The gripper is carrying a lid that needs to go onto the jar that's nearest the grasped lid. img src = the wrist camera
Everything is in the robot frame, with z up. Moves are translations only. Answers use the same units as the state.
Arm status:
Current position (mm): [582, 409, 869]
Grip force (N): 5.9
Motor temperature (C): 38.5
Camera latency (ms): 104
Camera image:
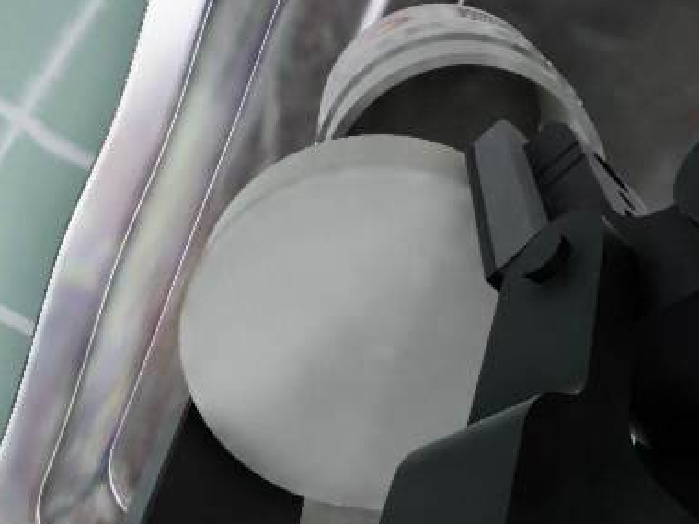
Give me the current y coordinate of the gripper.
409
